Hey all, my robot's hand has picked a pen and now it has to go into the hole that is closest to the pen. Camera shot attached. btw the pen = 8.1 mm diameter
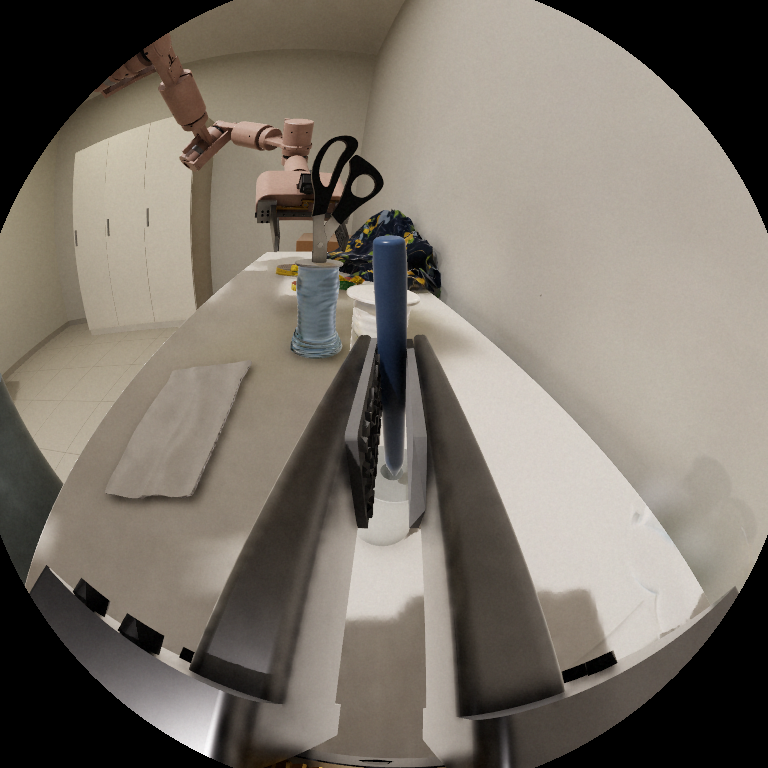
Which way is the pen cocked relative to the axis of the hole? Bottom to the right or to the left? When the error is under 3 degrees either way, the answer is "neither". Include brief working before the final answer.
Bottom at [394, 475]
50 mm back along its center line: [393, 396]
If it were straight, that would be at [415, 383]
The difference has a component of 18.7 px to the left
At about 3.0 px/mm, that's 18.7 / 3.0 = 6.2 mm
Its back end leans asin(6.2 / 50) = 7° that way, so its bottom points to the right
Answer: Right

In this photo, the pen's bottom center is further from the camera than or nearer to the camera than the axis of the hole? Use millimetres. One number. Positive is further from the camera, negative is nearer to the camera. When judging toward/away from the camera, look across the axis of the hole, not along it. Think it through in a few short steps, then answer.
Bottom at [394, 475], hole at [391, 471]
Gap along the axis ≈ 7.3 mm
Pushed straight in, it lands at [392, 485]
Its miss has a component of 13.1 px nearer to the camera
Scale that way ≈ 1.58 px/mm
Offset = 13.1 / 1.58 = 8.3 mm
Answer: -8.3

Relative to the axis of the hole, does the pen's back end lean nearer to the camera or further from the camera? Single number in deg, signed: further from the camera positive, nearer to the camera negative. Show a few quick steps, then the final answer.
If it were straight, the pen would be seen about 40° from end-on
It's seen about 30° from end-on
Its back end leans 40 - 30 = 10° nearer to the camera, so its bottom points further from the camera
Answer: -10
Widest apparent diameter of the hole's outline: 23 px
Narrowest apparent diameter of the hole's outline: 17 px
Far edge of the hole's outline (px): [393, 463]
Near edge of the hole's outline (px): [389, 480]
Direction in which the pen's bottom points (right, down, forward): [0.04, 0.75, 0.66]
